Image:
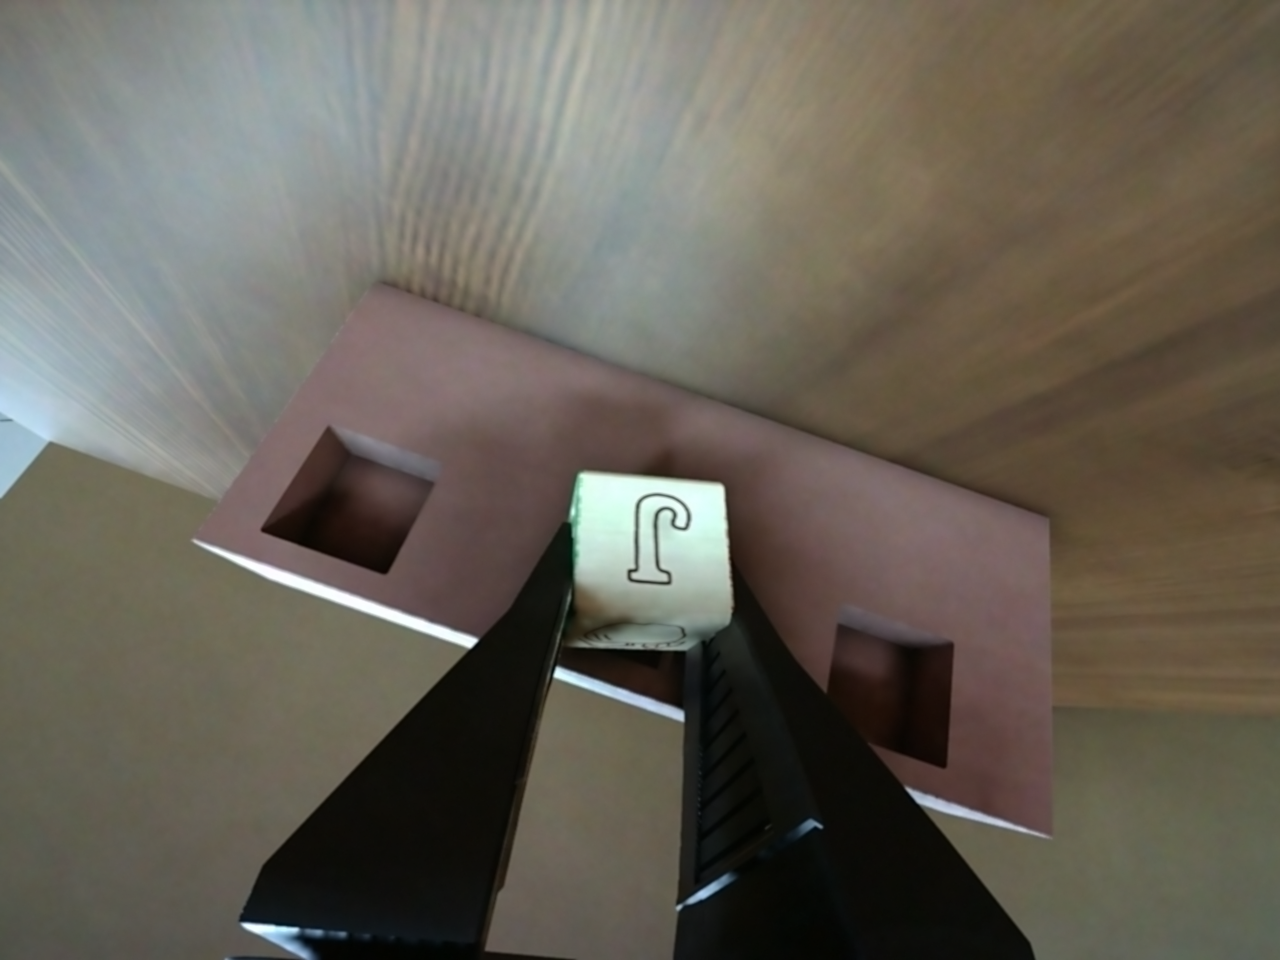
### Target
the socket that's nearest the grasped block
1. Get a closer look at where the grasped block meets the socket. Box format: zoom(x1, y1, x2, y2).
zoom(490, 410, 800, 720)
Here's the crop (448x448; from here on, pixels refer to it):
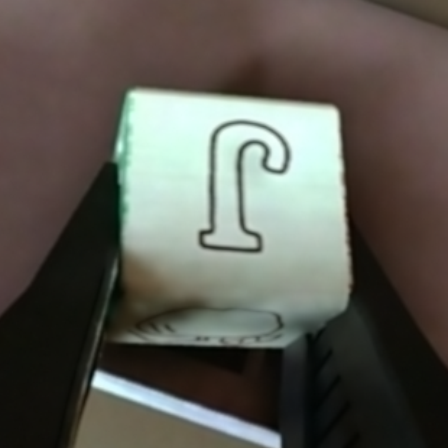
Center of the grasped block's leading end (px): (199, 253)
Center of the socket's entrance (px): (195, 259)
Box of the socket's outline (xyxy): [74, 148, 304, 380]
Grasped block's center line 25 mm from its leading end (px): (231, 202)
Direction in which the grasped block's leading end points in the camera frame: [-0.20, 0.45, 0.87]
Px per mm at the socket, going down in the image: 5.9
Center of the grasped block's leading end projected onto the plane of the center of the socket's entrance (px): (196, 258)
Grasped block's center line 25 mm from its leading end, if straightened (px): (222, 214)

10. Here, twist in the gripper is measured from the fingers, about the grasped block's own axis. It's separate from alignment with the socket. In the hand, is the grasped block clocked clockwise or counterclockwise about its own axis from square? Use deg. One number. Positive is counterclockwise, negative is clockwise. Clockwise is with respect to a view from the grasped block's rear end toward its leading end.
7

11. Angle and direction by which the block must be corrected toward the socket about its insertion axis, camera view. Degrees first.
17° clockwise

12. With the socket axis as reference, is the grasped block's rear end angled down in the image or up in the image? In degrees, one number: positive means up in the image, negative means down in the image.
4

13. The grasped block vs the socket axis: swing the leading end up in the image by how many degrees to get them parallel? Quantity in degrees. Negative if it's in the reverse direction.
4
